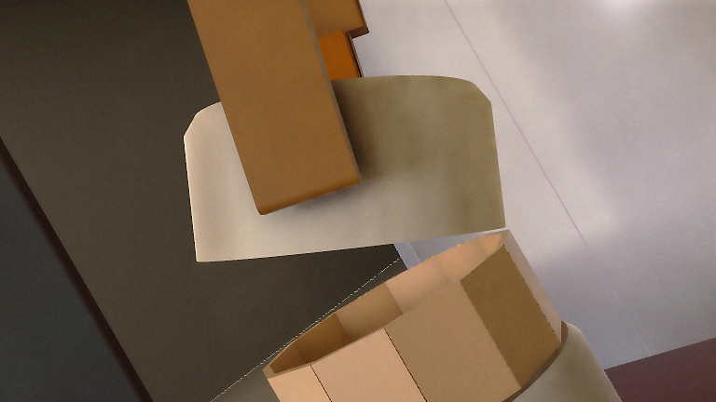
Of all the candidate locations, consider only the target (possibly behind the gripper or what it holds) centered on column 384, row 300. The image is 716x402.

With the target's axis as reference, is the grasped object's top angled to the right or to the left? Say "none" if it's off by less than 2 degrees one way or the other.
right

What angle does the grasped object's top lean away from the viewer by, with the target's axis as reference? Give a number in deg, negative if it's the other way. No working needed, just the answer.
1

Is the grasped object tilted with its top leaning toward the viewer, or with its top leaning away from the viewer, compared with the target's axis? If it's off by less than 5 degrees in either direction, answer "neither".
neither
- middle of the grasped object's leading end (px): (351, 243)
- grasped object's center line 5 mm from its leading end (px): (348, 214)
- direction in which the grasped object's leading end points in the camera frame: [0.11, 0.99, -0.03]
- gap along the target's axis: 11.0 mm
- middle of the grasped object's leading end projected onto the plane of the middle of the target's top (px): (384, 300)
